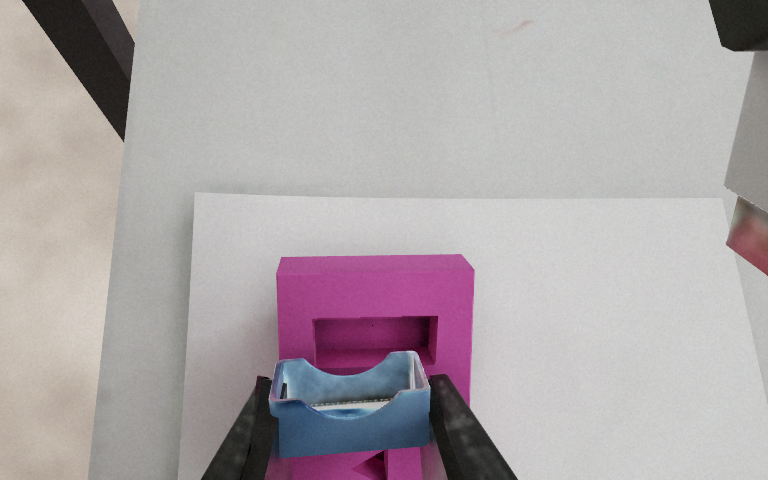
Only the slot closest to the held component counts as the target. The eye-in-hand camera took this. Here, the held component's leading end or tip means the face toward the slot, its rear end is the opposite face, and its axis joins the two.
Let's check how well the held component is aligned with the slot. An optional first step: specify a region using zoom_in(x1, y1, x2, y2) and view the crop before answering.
zoom_in(140, 130, 490, 480)
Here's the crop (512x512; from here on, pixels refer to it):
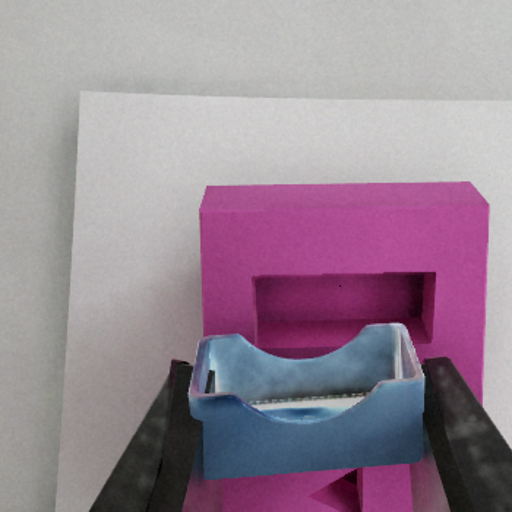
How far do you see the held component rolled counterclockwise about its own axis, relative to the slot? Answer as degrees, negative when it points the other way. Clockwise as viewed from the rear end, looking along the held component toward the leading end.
2.4
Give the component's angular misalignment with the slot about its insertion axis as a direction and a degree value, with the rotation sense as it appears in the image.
anticlockwise 2.4 deg
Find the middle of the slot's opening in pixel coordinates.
(344, 310)
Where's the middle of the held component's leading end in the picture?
(304, 366)
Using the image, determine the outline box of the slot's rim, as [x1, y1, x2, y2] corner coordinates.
[251, 271, 436, 348]
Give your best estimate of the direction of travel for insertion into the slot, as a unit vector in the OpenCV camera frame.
[-0.08, -0.21, 0.97]
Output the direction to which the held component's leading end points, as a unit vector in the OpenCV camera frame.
[-0.09, -0.21, 0.97]
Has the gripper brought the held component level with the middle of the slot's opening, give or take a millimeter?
No
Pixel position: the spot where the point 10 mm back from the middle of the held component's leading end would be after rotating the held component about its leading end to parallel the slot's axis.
(307, 407)
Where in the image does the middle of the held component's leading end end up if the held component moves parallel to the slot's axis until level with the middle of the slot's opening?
(301, 311)
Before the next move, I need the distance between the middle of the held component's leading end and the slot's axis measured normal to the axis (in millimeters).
5.7
